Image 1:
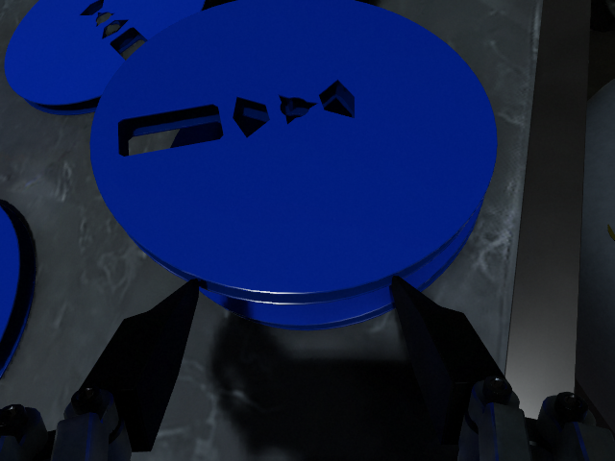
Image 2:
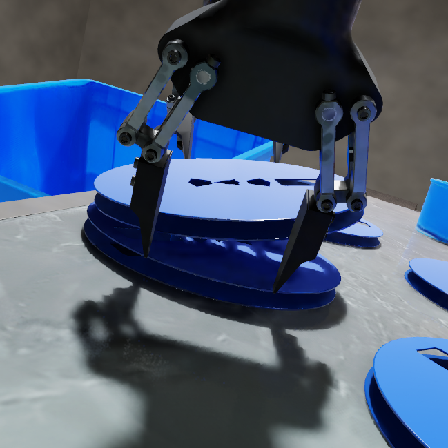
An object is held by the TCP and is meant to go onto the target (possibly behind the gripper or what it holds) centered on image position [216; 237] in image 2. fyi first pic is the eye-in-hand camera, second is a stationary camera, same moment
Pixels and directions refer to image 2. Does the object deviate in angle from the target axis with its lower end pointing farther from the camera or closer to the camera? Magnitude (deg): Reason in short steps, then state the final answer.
If it were straight, the object would be seen about 80° from end-on
It's seen about 76° from end-on
Its tail end leans 80 - 76 = 4° closer to the camera, so its lower end points farther from the camera
Answer: 4 degrees farther
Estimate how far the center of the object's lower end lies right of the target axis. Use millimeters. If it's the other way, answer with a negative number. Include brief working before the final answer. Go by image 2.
Lower end at (228, 199), target at (216, 237)
Gap along the axis ≈ 27.7 mm
Pushed straight on, it lands at (217, 237)
Its miss has a component of 1.1 px right
Scale that way ≈ 1.45 px/mm
Offset = 1.1 / 1.45 = 0.8 mm
Answer: +0.8
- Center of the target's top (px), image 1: (309, 158)
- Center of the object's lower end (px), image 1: (295, 125)
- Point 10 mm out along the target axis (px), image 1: (305, 147)
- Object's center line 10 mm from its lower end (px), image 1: (294, 109)
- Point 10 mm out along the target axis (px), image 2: (220, 223)
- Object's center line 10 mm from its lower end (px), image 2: (229, 184)
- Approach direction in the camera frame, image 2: [-0.26, 0.91, 0.32]
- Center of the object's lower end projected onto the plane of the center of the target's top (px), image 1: (308, 159)
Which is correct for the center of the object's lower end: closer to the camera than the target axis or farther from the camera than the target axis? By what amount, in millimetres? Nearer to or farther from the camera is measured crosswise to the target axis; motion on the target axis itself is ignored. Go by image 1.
0.2 mm closer
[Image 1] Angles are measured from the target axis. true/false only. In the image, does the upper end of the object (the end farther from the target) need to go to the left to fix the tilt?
true
